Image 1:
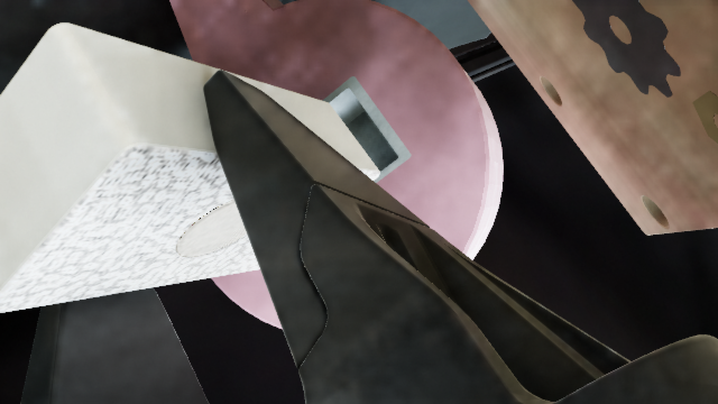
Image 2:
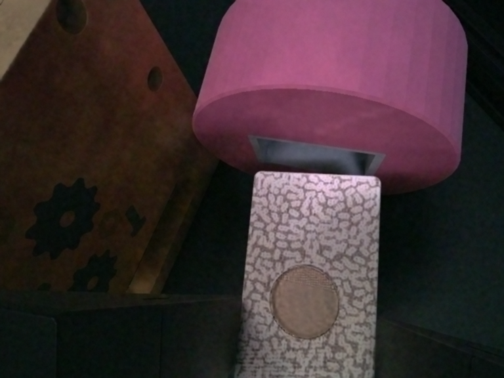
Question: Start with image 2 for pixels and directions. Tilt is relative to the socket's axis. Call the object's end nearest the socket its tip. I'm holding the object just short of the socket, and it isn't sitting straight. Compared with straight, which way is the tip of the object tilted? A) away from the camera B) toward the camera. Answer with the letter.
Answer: B

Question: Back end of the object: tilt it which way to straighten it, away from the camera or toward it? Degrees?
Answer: Toward the camera, 4.7°

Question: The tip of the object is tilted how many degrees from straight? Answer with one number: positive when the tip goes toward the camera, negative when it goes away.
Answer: +4.7°

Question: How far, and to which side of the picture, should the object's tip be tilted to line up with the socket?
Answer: 5.8° to the right

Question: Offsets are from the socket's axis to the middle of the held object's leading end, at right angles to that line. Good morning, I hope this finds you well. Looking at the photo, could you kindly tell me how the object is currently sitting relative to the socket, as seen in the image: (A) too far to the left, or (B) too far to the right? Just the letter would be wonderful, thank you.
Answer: B

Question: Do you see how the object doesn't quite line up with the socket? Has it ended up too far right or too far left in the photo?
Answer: It's ended up too far right.

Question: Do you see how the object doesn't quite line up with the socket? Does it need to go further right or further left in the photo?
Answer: It needs to go further left.

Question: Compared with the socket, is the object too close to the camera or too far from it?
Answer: Too close

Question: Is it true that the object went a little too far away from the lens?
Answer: No
